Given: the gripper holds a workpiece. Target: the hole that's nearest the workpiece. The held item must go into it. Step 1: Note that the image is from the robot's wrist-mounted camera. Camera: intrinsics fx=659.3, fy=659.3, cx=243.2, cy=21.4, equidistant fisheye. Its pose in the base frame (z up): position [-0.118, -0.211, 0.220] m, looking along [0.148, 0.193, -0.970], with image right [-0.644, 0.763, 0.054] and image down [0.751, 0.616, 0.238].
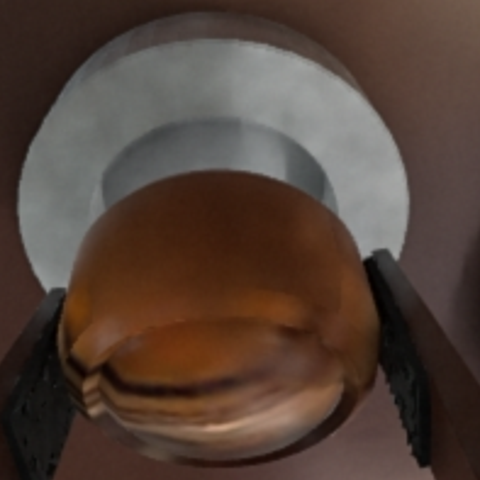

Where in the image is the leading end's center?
[217, 273]
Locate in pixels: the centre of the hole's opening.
[214, 231]
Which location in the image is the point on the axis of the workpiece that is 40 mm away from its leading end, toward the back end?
[221, 409]
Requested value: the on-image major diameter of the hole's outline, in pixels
250 px
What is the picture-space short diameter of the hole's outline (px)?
209 px
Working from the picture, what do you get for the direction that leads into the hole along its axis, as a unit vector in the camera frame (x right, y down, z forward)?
[-0.05, -0.24, 0.97]
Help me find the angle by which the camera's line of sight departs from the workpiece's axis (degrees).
44 degrees
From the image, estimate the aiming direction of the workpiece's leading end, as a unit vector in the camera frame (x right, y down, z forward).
[-0.05, -0.38, 0.92]
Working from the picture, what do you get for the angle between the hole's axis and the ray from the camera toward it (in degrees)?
32 degrees
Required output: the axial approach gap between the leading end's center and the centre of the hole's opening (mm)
31.7 mm
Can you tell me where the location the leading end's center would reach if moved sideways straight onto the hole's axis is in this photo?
[216, 298]
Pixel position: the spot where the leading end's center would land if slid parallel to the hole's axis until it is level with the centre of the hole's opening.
[215, 208]
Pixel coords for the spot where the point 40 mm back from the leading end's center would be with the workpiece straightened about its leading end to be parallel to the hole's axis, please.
[222, 391]
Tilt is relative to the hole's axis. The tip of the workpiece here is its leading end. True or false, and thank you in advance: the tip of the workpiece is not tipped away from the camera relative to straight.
True
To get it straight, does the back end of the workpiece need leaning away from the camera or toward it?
Toward the camera
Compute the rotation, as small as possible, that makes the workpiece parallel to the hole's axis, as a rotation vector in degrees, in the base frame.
[5, -7, 0]
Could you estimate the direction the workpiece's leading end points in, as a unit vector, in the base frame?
[-0.12, -0.09, -0.99]
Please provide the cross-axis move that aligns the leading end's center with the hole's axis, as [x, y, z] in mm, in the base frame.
[6.3, 4.5, 0.0]
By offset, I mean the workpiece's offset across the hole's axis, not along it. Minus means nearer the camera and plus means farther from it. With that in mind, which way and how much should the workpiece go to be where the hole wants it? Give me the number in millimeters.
+7.7 mm
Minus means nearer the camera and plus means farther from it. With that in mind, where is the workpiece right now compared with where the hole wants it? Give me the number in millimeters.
-7.7 mm
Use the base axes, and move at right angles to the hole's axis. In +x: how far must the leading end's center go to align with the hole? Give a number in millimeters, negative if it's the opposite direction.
+6.3
